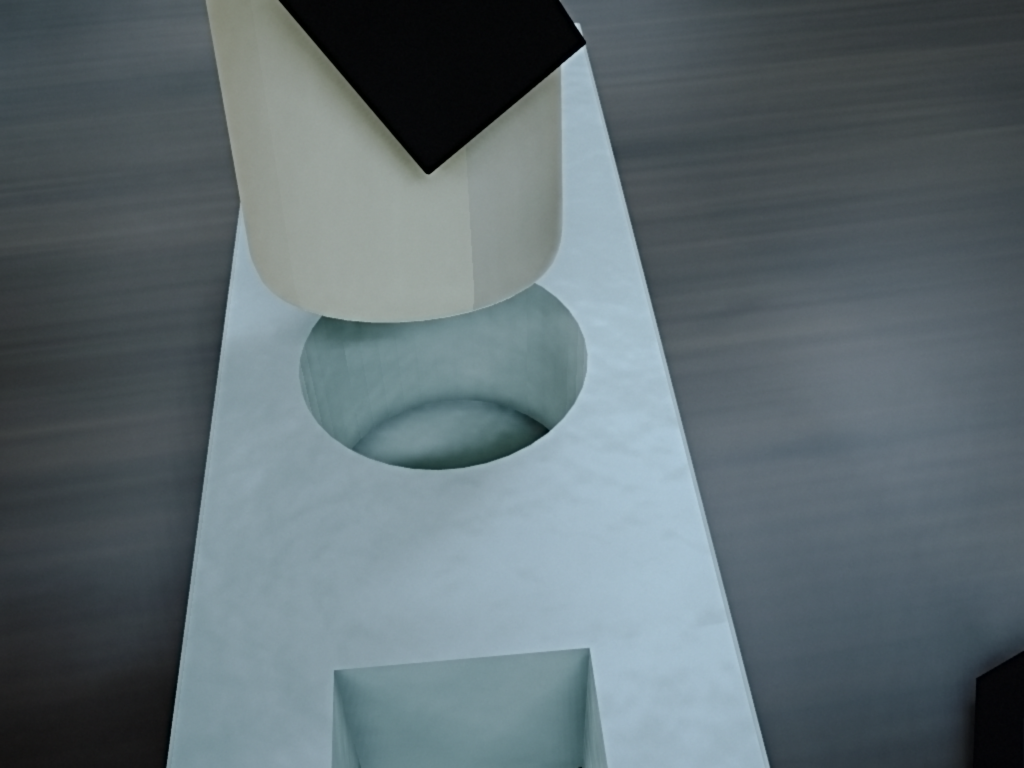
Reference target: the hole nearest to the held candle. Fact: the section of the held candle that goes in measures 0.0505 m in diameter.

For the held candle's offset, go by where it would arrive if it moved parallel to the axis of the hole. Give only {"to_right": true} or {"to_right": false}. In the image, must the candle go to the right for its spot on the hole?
{"to_right": true}
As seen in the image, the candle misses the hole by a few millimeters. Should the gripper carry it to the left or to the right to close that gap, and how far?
To the right, 4.0 mm
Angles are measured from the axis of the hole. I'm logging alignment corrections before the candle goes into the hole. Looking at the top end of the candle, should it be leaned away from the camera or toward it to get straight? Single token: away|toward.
toward
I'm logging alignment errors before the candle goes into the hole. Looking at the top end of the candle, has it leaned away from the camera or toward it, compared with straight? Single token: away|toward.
away
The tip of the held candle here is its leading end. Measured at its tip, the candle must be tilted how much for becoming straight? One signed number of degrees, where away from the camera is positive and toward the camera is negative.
+16°
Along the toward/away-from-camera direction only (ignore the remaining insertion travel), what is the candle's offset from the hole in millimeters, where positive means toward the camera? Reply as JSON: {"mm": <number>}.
{"mm": -2.2}
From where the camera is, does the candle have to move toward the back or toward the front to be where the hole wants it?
front
